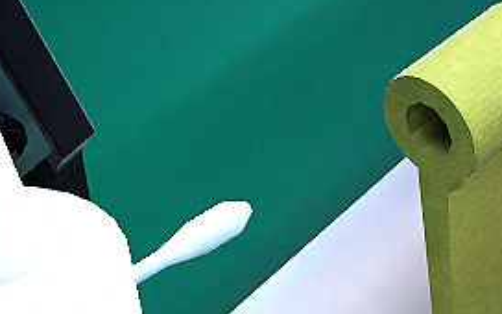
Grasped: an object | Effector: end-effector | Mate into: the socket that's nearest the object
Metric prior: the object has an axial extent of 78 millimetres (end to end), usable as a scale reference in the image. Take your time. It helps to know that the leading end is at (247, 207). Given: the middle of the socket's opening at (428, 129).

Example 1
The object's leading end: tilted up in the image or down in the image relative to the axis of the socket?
down
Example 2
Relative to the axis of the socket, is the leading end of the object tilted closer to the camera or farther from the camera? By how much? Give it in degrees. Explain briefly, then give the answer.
Leading end at (247, 207)
10 mm back along its center line: (191, 241)
If it were straight, that would be at (196, 245)
The difference has a component of 1.5 px farther from the camera
At about 3.18 px/mm, that's 1.5 / 3.18 = 0.5 mm
Its back end leans asin(0.5 / 10) = 3° that way, so its leading end points closer to the camera
=> 3° closer
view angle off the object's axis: 65°
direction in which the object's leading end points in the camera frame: [0.72, -0.50, 0.48]
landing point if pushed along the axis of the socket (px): (402, 93)
